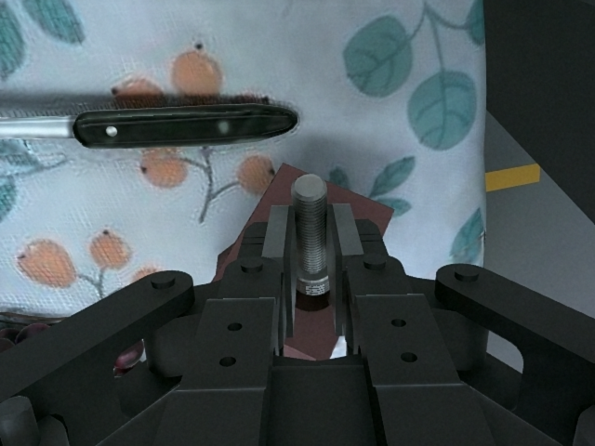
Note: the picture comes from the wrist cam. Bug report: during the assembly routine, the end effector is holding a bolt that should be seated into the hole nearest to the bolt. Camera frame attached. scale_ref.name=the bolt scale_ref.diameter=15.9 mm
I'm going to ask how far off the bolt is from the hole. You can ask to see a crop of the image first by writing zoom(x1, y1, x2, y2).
zoom(240, 160, 440, 360)
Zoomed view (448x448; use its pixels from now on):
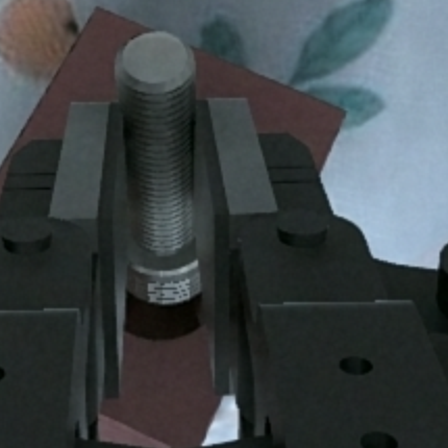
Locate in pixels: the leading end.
[165, 260]
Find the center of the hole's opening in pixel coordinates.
[157, 278]
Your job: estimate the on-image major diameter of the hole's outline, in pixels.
132
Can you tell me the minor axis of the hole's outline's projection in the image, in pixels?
121
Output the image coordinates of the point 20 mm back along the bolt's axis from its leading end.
[161, 189]
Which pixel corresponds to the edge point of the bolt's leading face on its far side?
[175, 216]
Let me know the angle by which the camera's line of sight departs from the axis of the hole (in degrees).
24
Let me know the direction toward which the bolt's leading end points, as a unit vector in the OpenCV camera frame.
[0.05, 0.57, 0.82]
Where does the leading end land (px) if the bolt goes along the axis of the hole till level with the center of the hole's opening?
[160, 280]
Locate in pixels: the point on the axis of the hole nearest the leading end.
[161, 258]
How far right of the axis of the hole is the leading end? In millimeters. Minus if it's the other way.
1
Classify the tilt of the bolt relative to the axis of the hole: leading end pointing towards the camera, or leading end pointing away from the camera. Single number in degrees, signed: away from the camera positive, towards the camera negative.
-3
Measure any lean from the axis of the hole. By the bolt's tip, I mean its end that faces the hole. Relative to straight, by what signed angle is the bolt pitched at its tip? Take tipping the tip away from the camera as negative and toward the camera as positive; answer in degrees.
+3°
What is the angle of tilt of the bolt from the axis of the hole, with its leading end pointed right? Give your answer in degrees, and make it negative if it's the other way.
8
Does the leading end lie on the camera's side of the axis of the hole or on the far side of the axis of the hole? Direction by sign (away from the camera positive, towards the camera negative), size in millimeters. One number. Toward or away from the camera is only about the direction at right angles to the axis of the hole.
0
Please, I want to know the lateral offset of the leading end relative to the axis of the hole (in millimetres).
1
